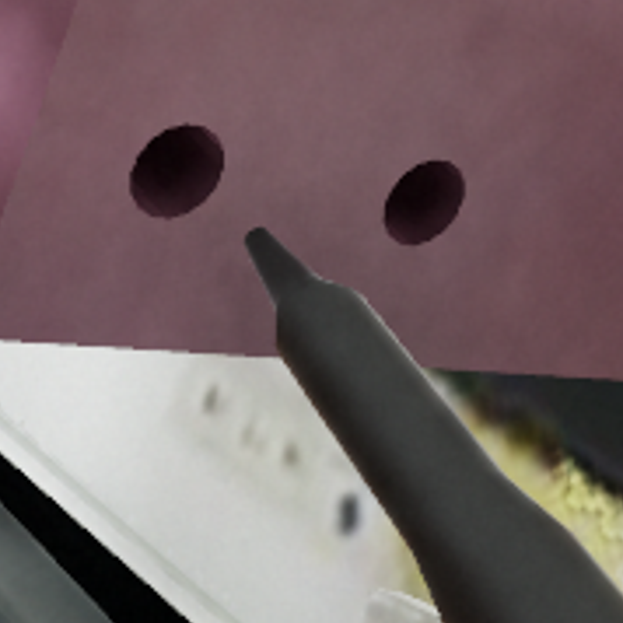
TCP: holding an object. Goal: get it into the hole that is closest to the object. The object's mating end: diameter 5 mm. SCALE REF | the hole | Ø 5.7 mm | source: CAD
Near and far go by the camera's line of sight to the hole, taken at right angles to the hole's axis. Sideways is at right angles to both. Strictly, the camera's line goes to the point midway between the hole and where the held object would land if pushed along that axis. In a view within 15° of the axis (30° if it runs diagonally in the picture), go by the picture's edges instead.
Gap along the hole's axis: 0.0109 m
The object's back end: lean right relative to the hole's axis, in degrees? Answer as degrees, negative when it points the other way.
-6.4
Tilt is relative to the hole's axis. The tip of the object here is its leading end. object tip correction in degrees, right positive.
-6.4
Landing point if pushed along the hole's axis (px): (156, 139)
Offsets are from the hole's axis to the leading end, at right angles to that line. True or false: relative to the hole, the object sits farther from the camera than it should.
False
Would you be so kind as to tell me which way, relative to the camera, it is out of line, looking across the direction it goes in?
Toward the camera
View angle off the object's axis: 46.9°
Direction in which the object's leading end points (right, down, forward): [-0.45, -0.56, 0.70]
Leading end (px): (256, 238)
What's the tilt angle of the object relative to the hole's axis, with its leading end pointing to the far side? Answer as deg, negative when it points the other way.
-3.7
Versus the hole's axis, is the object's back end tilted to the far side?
Yes
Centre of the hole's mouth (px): (177, 172)
